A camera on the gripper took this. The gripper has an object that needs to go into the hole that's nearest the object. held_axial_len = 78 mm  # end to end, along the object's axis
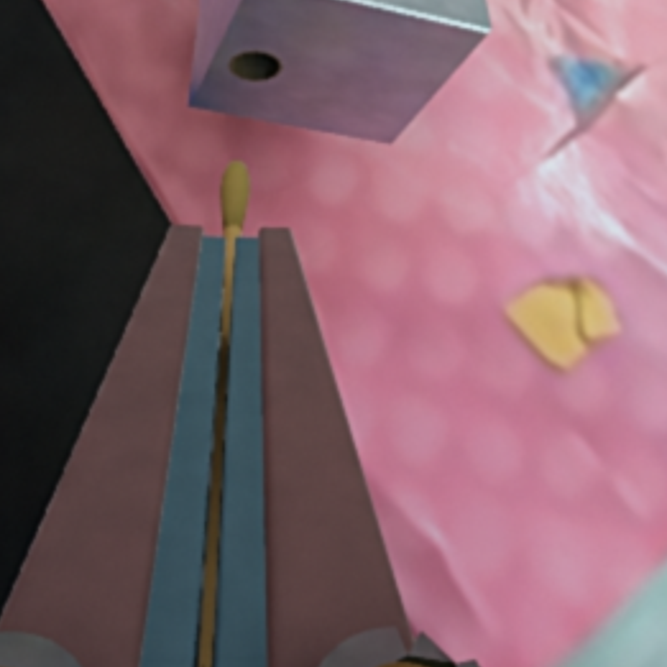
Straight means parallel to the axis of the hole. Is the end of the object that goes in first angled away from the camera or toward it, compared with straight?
away
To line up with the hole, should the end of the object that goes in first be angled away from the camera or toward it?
toward
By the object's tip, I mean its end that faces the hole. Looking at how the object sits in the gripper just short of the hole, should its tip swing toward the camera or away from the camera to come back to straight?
Its tip should swing 16° toward the camera.
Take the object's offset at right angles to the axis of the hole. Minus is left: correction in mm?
2 mm
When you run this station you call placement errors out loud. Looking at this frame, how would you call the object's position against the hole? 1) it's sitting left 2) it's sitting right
1
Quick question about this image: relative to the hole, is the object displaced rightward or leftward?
It's displaced leftward.
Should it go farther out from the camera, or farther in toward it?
Farther in toward the camera, 6 mm.
